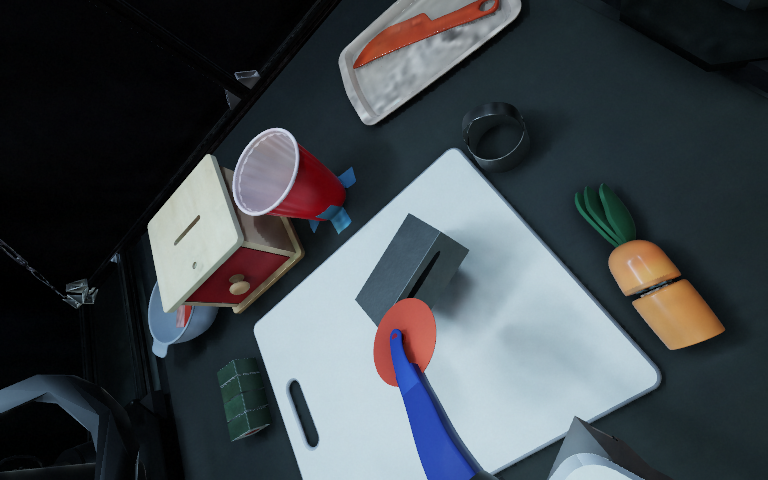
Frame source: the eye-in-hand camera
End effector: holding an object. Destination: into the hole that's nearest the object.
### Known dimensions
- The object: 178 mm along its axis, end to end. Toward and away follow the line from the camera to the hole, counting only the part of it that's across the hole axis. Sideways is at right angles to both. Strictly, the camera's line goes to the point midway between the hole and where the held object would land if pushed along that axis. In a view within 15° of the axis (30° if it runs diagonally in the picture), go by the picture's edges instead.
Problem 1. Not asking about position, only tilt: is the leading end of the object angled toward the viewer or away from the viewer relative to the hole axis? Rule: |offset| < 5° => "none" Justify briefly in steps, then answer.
Leading end at (387, 311)
50 mm back along its center line: (414, 362)
If it were straight, that would be at (426, 353)
The difference has a component of 1.9 px toward the viewer
At about 0.9 px/mm, that's 1.9 / 0.9 = 2.1 mm
Its rear end leans asin(2.1 / 50) = 2° that way, so its leading end points away from the viewer
Answer: none
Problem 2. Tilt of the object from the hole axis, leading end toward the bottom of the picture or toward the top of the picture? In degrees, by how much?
up, 11°
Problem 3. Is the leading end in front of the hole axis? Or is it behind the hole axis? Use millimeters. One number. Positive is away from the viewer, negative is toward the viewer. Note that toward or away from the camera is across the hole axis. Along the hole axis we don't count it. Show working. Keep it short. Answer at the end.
Leading end at (387, 311), hole at (418, 283)
Gap along the axis ≈ 3.5 mm
Pushed straight in, it lands at (385, 308)
Its miss has a component of 7.3 px toward the viewer
Scale that way ≈ 0.87 px/mm
Offset = 7.3 / 0.87 = 8.4 mm
Answer: -8.4
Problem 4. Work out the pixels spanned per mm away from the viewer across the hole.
0.8
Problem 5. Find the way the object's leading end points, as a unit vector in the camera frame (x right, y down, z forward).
[-0.34, -0.49, 0.80]
